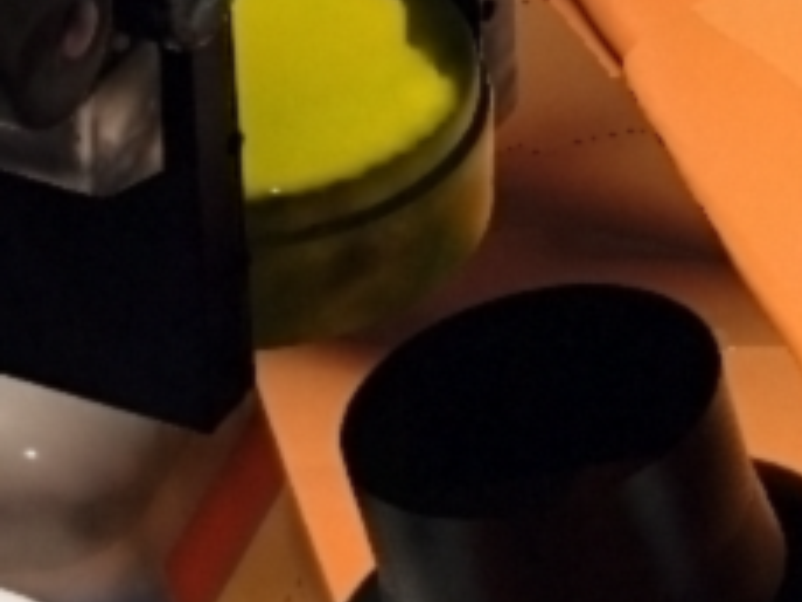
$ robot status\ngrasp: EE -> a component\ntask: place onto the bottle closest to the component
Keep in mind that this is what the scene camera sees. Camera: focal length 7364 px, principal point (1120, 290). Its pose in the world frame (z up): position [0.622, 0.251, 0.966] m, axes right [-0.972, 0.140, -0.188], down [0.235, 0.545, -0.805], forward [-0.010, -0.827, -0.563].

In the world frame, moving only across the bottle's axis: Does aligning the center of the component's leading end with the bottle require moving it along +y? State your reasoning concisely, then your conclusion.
Move right ≈ 17.4 mm, along [-0.99, -0.10, 0.00]
Move to the far side ≈ -12.3 mm, along [0.10, -0.99, 0.00]
y: 17.4 × -0.1 + -12.3 × -0.99 = 10.4 mm
Final answer: yes

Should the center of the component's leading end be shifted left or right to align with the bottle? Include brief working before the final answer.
Leading end at (243, 205), bottle at (529, 399)
Gap along the axis ≈ 17.6 mm
Pushed straight on, it lands at (298, 381)
Its miss has a component of 216.2 px left
Scale that way ≈ 12.4 px/mm
Offset = 216.2 / 12.4 = 17.4 mm
Final answer: right

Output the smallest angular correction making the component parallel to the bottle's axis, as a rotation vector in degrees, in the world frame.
[2, 11, 0]

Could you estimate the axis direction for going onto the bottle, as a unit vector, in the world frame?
[0.00, 0.00, -1.00]

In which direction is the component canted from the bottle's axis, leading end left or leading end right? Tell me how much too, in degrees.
10° left

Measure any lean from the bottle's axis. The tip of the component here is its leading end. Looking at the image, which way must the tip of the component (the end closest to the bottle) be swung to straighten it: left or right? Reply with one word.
right

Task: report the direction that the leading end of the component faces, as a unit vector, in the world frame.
[0.19, -0.04, -0.98]

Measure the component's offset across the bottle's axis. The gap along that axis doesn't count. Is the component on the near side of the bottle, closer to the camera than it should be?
No

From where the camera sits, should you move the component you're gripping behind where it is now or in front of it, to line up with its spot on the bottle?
In front

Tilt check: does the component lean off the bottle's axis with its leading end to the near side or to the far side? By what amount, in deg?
3° to the far side

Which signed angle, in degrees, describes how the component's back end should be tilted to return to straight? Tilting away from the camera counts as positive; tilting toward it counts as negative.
+3°

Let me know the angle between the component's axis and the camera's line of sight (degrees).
55

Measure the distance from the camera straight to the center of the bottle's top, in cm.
59.4 cm
